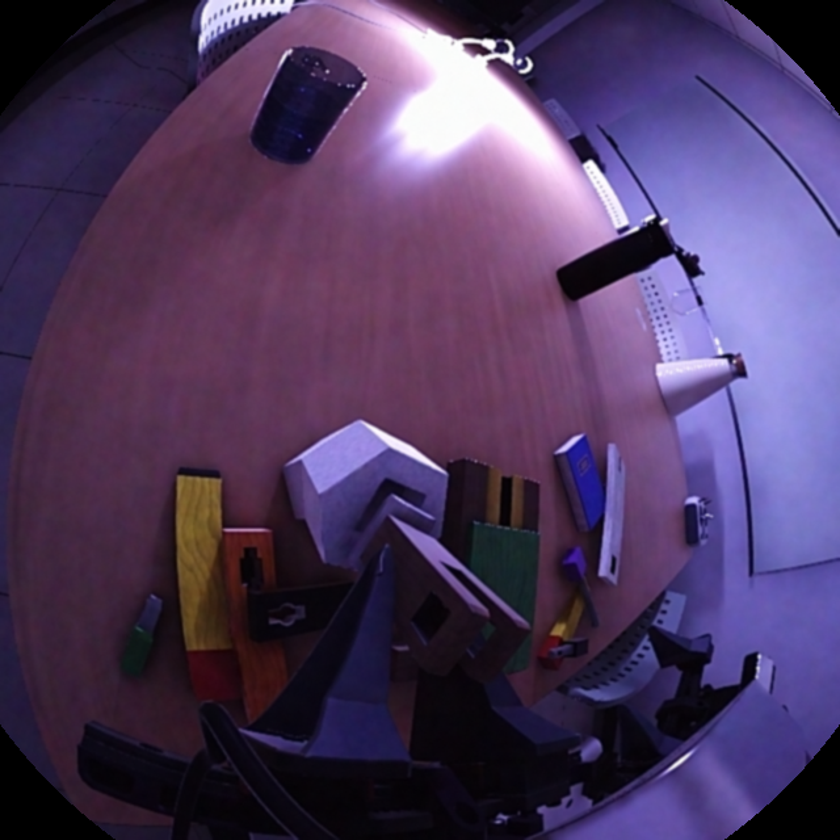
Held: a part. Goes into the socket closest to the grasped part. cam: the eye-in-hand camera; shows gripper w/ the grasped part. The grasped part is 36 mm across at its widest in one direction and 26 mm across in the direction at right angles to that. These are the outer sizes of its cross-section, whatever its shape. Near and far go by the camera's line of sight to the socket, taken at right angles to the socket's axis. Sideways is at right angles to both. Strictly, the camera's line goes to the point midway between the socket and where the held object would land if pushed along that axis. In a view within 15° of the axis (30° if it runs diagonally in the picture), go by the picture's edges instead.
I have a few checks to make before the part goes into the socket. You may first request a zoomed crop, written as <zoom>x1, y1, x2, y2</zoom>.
<zoom>220, 410, 550, 740</zoom>
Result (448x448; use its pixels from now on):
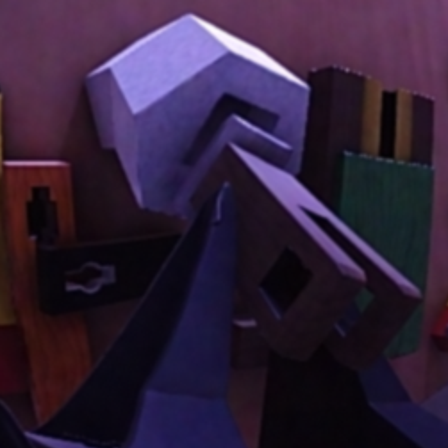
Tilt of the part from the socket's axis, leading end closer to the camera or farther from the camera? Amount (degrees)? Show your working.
If it were straight, the part would be seen about 43° from end-on
It's seen about 30° from end-on
Its back end leans 43 - 30 = 13° closer to the camera, so its leading end points farther from the camera
So: Farther, 13 degrees
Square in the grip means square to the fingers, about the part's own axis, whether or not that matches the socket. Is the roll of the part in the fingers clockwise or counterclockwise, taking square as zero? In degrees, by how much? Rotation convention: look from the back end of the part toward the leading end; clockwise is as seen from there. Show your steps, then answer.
Across its leading end, its midline runs from [202, 217] to [261, 130]
Square in the fingers, that would run from [207, 219] to [256, 127]
So it's rolled about 6° clockwise
So: Clockwise, 6 degrees
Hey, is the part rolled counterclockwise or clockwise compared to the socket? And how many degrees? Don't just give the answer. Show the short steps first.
Across its leading end, its midline runs from [202, 217] to [261, 130]
Matched to the socket, that would run from [207, 219] to [256, 127]
So it's rolled about 6° clockwise
So: Clockwise, 6 degrees
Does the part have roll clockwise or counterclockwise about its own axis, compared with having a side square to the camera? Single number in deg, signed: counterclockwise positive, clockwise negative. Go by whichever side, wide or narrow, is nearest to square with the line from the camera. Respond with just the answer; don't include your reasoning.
23
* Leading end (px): [231, 175]
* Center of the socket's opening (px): [227, 149]
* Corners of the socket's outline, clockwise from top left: [222, 91], [282, 116], [231, 198], [169, 182]
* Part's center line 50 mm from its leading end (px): [294, 254]
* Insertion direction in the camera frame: [-0.47, -0.28, 0.84]
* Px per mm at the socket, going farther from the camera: 2.2
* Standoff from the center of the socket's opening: 12.3 mm
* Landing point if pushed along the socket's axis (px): [217, 156]
